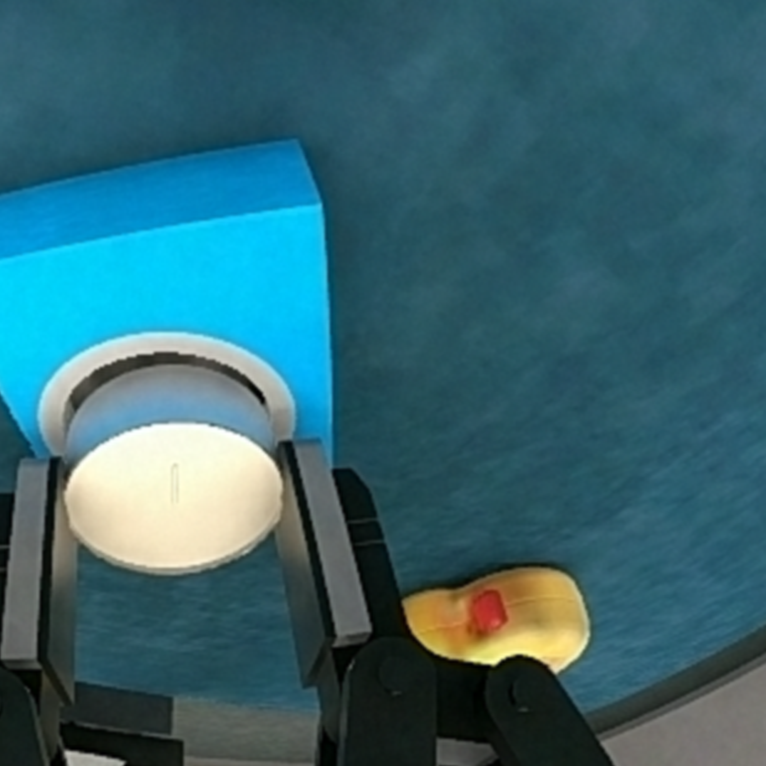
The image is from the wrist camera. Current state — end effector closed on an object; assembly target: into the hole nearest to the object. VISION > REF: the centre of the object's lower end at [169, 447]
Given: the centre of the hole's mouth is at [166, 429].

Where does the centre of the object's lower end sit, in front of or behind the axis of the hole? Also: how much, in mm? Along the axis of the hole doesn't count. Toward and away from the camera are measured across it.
Behind, 0.2 mm
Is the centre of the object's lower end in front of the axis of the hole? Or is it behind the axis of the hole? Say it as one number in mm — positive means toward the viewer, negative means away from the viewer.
-0.2
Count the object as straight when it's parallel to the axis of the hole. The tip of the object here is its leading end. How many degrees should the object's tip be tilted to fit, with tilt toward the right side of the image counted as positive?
3°
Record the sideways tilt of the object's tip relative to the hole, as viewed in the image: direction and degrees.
Left, 3°
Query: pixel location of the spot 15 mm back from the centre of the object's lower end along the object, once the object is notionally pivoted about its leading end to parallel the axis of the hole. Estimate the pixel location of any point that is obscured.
[169, 516]
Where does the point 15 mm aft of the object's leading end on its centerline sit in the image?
[174, 507]
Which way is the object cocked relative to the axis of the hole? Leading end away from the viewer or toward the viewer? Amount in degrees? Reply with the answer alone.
Away, 10°
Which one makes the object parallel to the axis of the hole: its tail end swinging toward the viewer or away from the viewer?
Away
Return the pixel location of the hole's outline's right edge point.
[271, 430]
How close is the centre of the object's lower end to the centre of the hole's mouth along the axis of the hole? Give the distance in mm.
4.2 mm
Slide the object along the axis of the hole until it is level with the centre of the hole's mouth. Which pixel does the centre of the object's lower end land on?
[170, 429]
